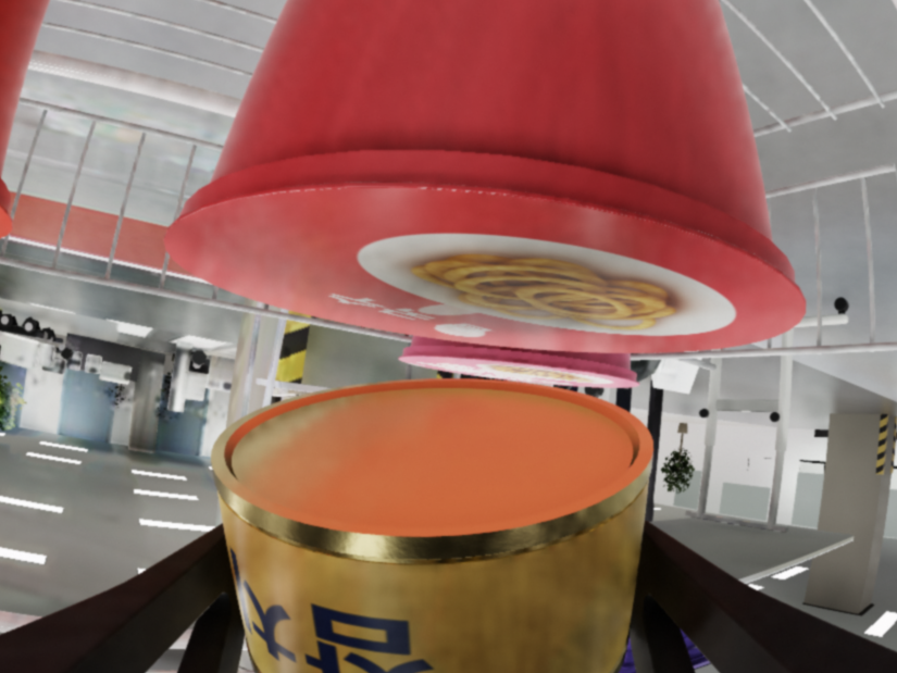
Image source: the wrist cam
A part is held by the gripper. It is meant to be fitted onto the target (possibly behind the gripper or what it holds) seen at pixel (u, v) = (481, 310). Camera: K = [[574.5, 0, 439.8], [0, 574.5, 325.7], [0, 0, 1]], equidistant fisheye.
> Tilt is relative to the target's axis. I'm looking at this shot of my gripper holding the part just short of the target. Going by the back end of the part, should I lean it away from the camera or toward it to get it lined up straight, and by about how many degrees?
Toward the camera, 17°

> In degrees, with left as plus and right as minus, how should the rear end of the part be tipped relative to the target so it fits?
+8°

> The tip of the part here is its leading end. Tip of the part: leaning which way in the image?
Left

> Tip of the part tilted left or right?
Left

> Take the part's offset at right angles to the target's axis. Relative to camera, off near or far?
Near

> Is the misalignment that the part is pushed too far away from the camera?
No

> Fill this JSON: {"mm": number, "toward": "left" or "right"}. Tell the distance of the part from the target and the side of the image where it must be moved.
{"mm": 6, "toward": "right"}
